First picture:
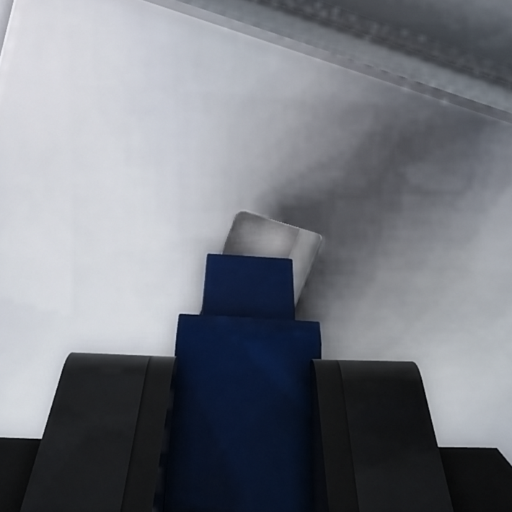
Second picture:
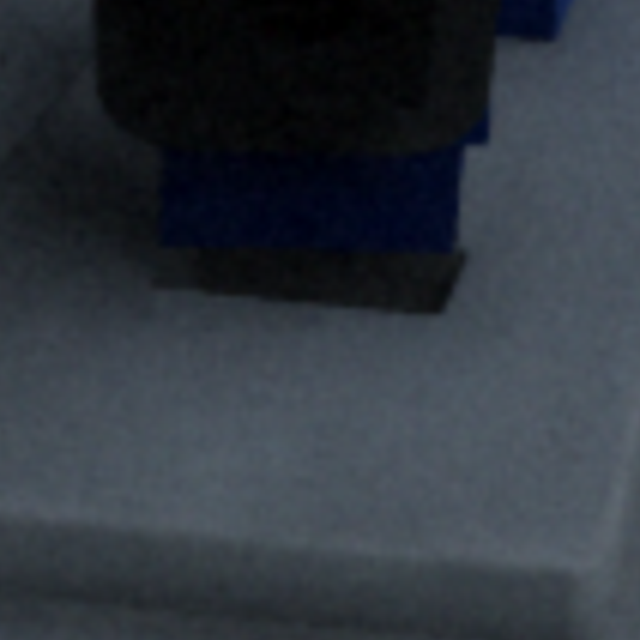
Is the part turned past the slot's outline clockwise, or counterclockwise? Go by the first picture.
counterclockwise

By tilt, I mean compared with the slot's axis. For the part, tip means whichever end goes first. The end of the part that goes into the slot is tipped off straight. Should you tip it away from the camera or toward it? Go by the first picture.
away

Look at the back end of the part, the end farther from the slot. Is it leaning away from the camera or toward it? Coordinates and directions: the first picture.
Away
